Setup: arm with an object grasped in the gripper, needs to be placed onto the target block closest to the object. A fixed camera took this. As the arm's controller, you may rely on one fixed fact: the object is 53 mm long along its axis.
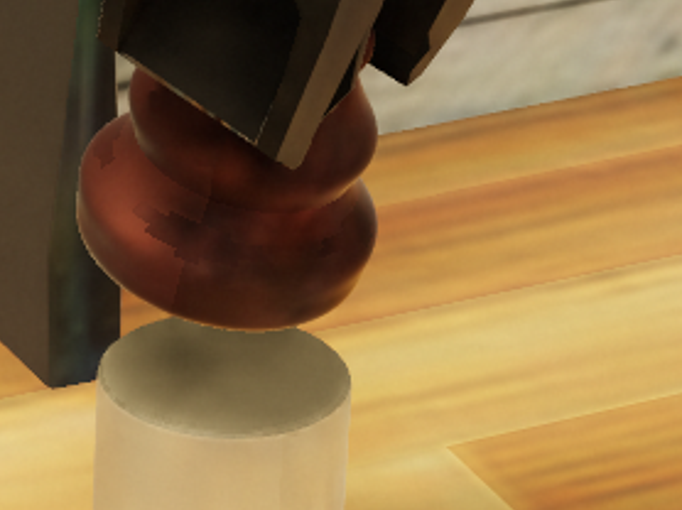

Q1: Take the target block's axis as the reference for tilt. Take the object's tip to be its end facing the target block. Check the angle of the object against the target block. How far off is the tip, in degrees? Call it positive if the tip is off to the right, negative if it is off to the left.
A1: -11°
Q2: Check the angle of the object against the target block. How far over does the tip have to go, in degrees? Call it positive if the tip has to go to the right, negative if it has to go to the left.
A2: +11°
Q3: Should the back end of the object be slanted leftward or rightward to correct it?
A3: It should be slanted leftward.
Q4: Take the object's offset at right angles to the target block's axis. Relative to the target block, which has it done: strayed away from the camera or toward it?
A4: away
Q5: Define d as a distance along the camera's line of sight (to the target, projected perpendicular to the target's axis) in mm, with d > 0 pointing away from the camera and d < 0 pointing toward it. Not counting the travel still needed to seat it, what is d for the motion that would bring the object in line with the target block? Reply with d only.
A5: -1
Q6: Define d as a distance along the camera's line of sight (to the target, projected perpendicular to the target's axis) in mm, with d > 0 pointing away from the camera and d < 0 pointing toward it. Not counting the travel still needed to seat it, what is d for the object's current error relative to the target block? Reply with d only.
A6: 1
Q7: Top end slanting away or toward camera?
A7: toward
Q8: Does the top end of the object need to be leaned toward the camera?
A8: No
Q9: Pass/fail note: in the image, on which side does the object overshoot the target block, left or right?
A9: Left
